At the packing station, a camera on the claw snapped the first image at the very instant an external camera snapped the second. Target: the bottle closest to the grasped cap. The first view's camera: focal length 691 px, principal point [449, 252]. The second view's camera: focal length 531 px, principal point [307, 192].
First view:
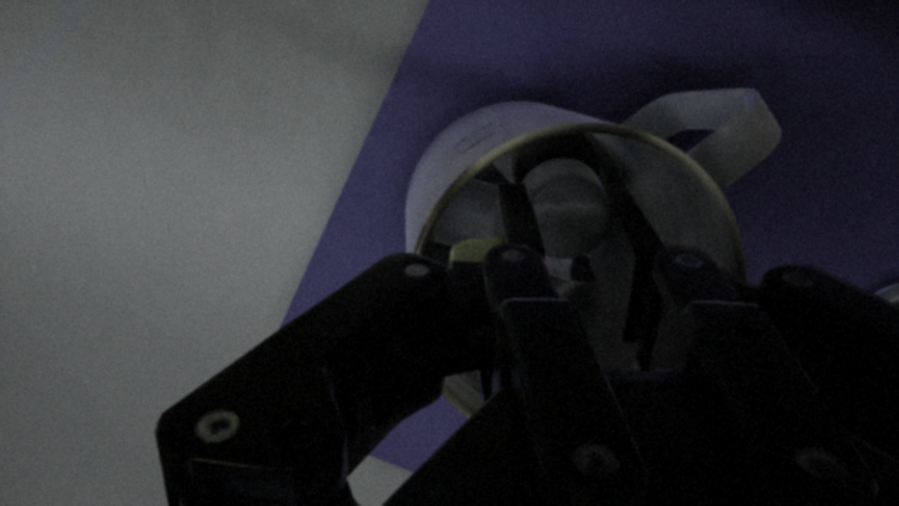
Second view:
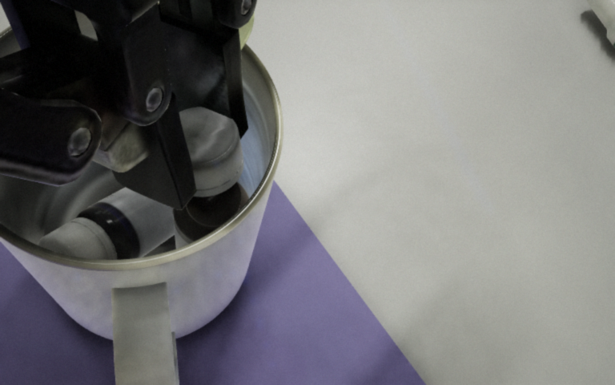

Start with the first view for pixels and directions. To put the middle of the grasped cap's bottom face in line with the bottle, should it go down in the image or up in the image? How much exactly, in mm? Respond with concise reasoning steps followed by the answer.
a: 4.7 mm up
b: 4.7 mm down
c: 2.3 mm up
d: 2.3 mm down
Leading end at [559, 198], bottle at [565, 174]
Gap along the axis ≈ 8.3 mm
Pushed straight on, it lands at [552, 192]
Its miss has a component of 17.9 px down in the image
Scale that way ≈ 3.79 px/mm
Offset = 17.9 / 3.79 = 4.7 mm
Final answer: a

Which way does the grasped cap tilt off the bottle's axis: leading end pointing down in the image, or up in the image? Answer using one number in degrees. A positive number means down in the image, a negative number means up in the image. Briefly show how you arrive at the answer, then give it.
Leading end at [559, 198]
10 mm back along its center line: [565, 214]
If it were straight, that would be at [568, 206]
The difference has a component of 9.1 px down in the image
At about 4.13 px/mm, that's 9.1 / 4.13 = 2.2 mm
Its tail end leans asin(2.2 / 10) = 13° that way, so its leading end points up in the image
Final answer: -13
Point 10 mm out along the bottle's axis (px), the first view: [574, 180]
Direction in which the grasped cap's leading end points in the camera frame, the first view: [-0.01, -0.47, 0.88]
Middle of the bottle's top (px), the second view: [213, 195]
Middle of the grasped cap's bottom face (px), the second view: [205, 166]
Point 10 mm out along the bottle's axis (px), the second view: [214, 179]
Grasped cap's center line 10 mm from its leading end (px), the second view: [200, 143]
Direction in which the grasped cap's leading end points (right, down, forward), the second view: [-0.01, 0.57, 0.82]
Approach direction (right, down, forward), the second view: [-0.19, 0.43, 0.88]
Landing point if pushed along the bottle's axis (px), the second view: [205, 179]

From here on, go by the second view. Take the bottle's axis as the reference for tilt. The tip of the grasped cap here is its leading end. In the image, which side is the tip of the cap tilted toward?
Right

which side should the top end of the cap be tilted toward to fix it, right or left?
right

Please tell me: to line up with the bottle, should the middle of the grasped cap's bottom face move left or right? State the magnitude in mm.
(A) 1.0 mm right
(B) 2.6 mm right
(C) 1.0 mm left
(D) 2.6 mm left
B

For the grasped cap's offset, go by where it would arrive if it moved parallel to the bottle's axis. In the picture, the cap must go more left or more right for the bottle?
More right
